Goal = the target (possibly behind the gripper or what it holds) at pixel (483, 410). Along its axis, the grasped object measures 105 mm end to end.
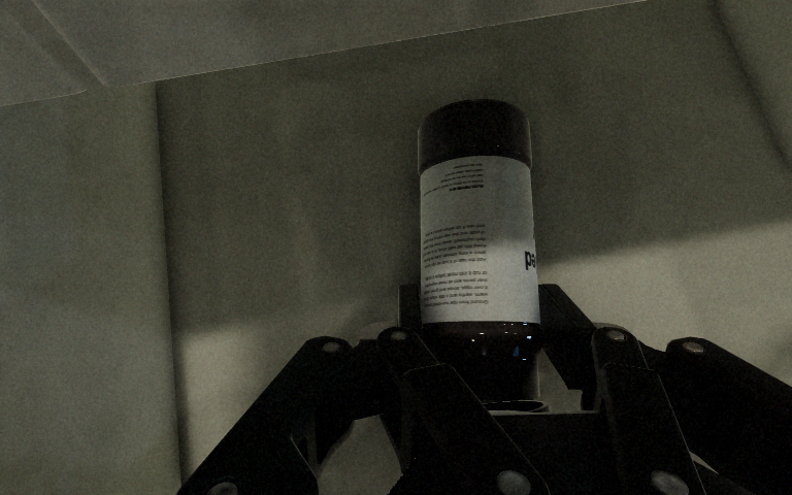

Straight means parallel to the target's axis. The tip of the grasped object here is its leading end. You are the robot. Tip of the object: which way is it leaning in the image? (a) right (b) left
b
